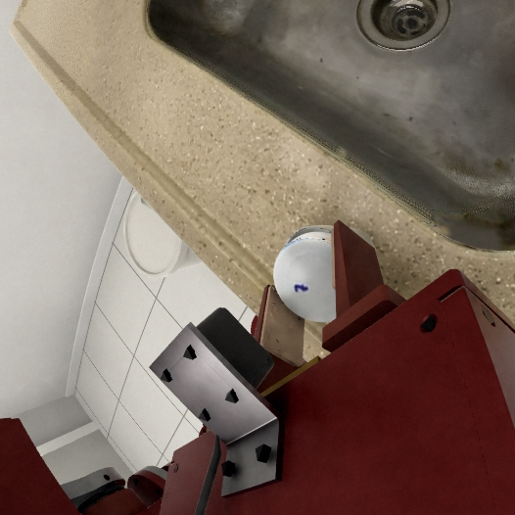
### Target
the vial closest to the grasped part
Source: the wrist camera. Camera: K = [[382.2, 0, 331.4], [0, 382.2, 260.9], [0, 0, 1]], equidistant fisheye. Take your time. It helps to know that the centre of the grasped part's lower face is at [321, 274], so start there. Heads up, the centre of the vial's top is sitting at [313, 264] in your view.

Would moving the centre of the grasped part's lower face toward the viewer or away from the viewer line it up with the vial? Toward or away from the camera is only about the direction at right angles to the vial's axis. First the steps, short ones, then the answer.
Leading end at [321, 274], vial at [313, 264]
Gap along the axis ≈ 7.5 mm
Pushed straight on, it lands at [327, 272]
Its miss has a component of 11.4 px toward the viewer
Scale that way ≈ 1.77 px/mm
Offset = 11.4 / 1.77 = 6.4 mm
So: Away

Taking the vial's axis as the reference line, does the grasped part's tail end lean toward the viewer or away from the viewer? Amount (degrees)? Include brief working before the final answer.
Leading end at [321, 274]
10 mm back along its center line: [314, 282]
If it were straight, that would be at [311, 277]
The difference has a component of 0.6 px toward the viewer
At about 1.92 px/mm, that's 0.6 / 1.92 = 0.3 mm
Its tail end leans asin(0.3 / 10) = 2° that way, so its leading end points away from the viewer
So: Toward, 2 degrees

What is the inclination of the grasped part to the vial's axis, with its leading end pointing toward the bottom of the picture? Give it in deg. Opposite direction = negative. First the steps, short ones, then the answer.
Leading end at [321, 274]
10 mm back along its center line: [314, 282]
If it were straight, that would be at [311, 277]
The difference has a component of 5.2 px toward the bottom of the picture
At about 2.18 px/mm, that's 5.2 / 2.18 = 2.4 mm
Its tail end leans asin(2.4 / 10) = 14° that way, so its leading end points toward the top of the picture
So: -14

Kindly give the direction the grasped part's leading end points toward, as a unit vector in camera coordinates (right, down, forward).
[0.30, -0.33, 0.89]

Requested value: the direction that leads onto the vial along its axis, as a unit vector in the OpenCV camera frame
[0.41, -0.11, 0.91]

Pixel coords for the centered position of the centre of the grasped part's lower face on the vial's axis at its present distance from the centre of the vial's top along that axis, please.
[306, 265]

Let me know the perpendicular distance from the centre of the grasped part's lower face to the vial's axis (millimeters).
8.8 mm
